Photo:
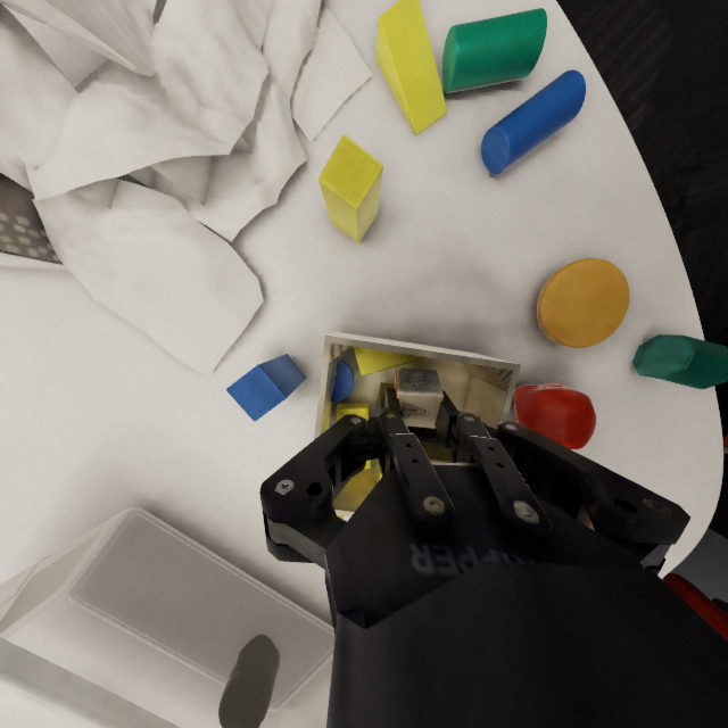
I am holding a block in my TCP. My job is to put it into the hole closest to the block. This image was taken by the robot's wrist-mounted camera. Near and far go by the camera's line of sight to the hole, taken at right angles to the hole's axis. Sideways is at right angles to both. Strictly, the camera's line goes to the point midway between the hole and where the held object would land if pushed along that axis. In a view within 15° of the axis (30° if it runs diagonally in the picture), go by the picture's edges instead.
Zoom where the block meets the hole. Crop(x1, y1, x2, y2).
crop(360, 370, 480, 490)
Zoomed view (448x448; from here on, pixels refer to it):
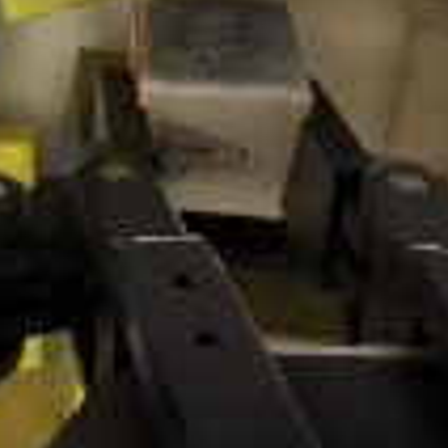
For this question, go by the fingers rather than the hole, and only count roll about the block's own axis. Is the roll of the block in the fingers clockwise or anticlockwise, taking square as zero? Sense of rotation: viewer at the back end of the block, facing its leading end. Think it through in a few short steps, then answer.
Across its leading end, its midline runs from x=123, y=151 to x=270, y=163
Square in the fingers, that would run from x=123, y=154 to x=270, y=160
So it's rolled about 3° clockwise
Answer: clockwise
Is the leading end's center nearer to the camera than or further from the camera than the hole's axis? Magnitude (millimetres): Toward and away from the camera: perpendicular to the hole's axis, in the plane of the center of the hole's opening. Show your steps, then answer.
Leading end at x=196, y=157, hole at x=192, y=173
Gap along the axis ≈ 4.7 mm
Pushed straight in, it lands at x=191, y=171
Its miss has a component of 1.7 px further from the camera
Scale that way ≈ 3.86 px/mm
Offset = 1.7 / 3.86 = 0.4 mm
Answer: further, 0.4 mm
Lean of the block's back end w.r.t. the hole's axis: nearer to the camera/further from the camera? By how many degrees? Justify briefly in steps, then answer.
If it were straight, the block would be seen about 39° from end-on
It's seen about 47° from end-on
Its back end leans 47 - 39 = 8° further from the camera, so its leading end points nearer to the camera
Answer: further, 8°
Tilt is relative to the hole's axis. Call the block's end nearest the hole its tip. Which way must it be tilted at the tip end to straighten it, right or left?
left
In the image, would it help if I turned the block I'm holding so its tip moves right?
No
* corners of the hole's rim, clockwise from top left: x=112, y=101, x=258, y=118, x=283, y=256, x=115, y=237
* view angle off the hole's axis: 38°
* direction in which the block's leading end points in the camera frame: [-0.02, 0.84, 0.54]
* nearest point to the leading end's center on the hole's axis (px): x=198, y=160
